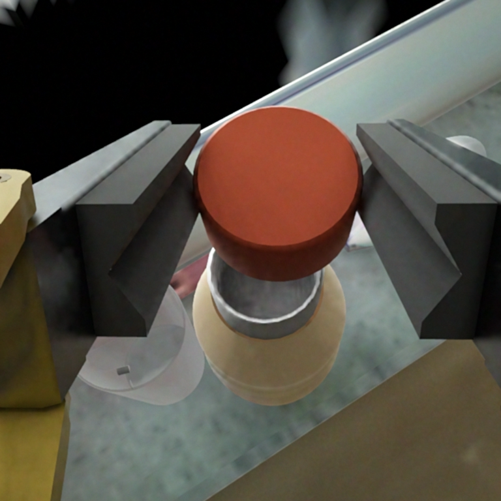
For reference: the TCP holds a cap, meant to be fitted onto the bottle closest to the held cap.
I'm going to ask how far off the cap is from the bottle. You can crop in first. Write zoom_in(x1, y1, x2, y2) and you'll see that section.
zoom_in(160, 100, 460, 400)
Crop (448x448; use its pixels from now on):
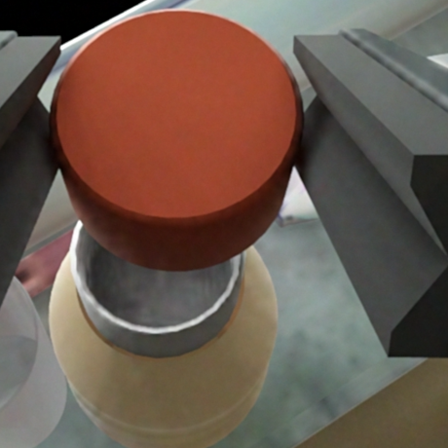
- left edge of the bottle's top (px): (69, 254)
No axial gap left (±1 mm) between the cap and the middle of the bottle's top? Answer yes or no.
no
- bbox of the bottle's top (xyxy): [69, 173, 245, 337]
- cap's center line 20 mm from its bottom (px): (175, 107)
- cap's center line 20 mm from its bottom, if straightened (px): (176, 107)
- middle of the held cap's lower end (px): (176, 166)
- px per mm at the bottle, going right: 4.9
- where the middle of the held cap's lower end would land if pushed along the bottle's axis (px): (176, 217)
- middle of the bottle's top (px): (157, 251)
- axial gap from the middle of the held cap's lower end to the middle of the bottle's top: 23.4 mm
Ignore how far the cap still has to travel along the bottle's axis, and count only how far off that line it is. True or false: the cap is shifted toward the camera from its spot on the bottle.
False
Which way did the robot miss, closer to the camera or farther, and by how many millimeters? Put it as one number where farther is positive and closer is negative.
+7.4 mm
